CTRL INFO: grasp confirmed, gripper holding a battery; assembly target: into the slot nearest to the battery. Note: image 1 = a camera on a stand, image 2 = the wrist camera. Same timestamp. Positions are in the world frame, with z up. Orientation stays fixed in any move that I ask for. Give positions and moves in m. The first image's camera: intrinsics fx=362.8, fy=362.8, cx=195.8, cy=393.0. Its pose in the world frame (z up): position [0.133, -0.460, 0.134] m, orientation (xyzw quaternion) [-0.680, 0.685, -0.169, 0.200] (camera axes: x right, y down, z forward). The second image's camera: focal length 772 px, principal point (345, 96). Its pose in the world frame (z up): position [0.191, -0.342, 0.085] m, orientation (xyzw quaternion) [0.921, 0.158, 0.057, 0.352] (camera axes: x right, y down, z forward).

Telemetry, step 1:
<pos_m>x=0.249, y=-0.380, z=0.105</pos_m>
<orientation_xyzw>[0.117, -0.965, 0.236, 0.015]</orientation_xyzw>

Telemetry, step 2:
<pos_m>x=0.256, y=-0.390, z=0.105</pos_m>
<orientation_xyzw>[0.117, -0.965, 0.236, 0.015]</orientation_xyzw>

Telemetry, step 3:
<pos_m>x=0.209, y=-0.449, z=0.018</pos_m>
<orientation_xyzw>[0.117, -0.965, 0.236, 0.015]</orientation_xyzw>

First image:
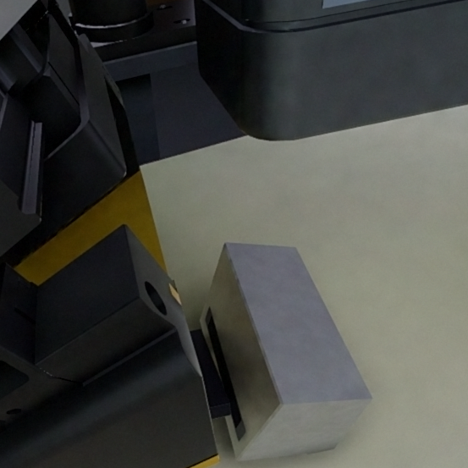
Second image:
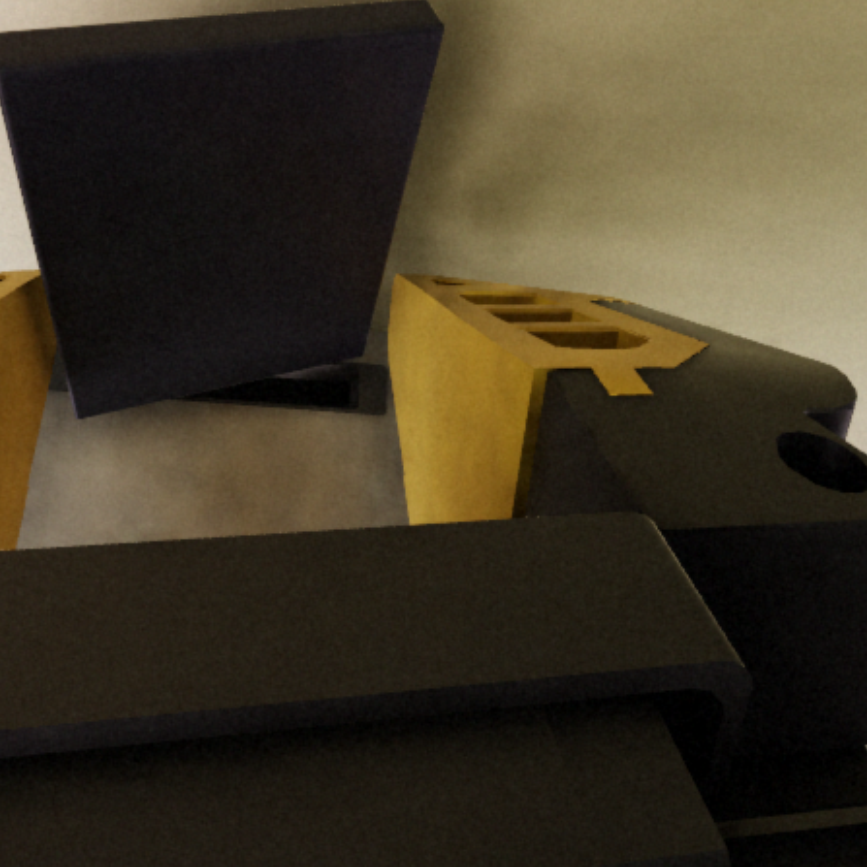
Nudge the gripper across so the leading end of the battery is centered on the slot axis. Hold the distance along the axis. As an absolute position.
x=0.208, y=-0.449, z=0.018
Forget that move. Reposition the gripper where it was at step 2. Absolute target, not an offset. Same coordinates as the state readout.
x=0.256, y=-0.390, z=0.105
